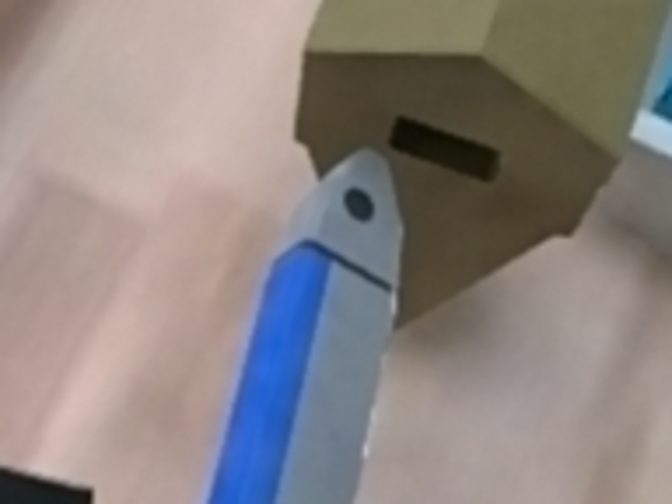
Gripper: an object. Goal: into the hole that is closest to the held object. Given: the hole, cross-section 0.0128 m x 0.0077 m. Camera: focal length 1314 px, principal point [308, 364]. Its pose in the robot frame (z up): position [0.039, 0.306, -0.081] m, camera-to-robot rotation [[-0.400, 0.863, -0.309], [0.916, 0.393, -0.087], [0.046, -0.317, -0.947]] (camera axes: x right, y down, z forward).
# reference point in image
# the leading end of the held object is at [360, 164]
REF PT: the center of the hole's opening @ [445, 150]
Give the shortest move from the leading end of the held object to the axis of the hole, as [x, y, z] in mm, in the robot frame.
[-0.6, 7.9, -1.8]
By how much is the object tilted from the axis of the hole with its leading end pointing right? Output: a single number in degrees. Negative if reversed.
-7
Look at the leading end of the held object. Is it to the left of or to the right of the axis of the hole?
Left
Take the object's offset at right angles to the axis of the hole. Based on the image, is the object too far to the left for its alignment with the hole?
Yes
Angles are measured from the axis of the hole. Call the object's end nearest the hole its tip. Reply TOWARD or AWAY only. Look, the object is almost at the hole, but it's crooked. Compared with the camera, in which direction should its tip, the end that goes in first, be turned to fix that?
TOWARD
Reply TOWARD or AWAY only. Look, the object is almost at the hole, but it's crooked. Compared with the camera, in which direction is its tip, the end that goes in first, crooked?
AWAY
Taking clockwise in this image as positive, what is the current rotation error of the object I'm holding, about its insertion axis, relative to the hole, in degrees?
+27°
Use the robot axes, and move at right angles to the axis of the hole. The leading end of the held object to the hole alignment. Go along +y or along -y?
+y
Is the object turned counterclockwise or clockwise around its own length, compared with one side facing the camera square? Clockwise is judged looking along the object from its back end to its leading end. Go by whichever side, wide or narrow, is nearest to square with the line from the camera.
Clockwise
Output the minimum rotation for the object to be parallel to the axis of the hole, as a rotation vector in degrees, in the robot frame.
[-1, 11, -7]
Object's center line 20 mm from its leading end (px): [325, 318]
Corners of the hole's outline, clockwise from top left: [395, 113], [507, 153], [492, 184], [386, 147]
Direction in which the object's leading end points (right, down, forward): [0.20, -0.85, 0.50]
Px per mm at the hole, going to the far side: 4.5
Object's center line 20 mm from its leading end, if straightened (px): [298, 327]
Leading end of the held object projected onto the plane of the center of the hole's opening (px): [378, 118]
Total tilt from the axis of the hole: 13°
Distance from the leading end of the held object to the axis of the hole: 8.2 mm
